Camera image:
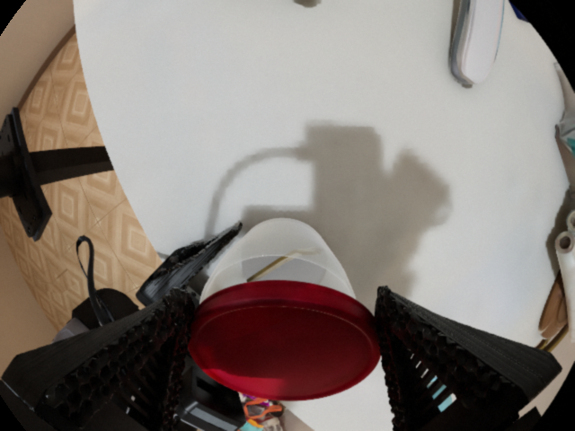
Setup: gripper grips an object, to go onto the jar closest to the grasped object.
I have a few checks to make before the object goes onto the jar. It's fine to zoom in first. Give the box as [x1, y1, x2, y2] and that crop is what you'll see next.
[140, 141, 430, 431]
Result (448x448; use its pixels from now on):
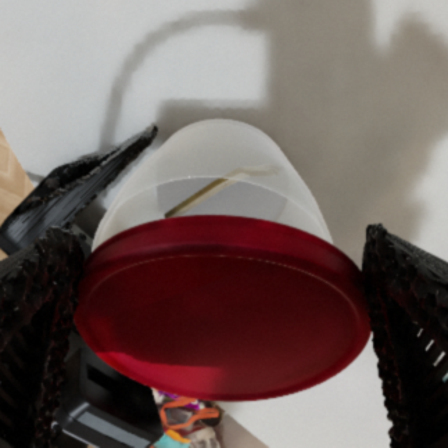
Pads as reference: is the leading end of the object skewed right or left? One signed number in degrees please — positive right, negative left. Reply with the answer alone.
4
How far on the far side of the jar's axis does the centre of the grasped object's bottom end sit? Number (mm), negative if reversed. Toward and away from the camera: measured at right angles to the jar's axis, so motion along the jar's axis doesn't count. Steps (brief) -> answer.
Leading end at (221, 324), jar at (212, 286)
Gap along the axis ≈ 15.0 mm
Pushed straight on, it lands at (222, 295)
Its miss has a component of 8.1 px farther from the camera
Scale that way ≈ 1.92 px/mm
Offset = 8.1 / 1.92 = 4.2 mm
=> 4.2
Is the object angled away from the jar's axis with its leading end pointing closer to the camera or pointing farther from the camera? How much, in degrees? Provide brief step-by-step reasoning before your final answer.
Leading end at (221, 324)
10 mm back along its center line: (219, 349)
If it were straight, that would be at (220, 347)
The difference has a component of 2.4 px farther from the camera
At about 1.81 px/mm, that's 2.4 / 1.81 = 1.3 mm
Its tail end leans asin(1.3 / 10) = 7° that way, so its leading end points closer to the camera
=> Closer, 7 deg
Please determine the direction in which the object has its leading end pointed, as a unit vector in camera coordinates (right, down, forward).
[0.05, -0.39, 0.92]
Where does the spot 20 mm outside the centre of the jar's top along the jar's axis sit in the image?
(208, 326)
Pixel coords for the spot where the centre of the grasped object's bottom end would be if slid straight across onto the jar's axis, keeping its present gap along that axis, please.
(209, 316)
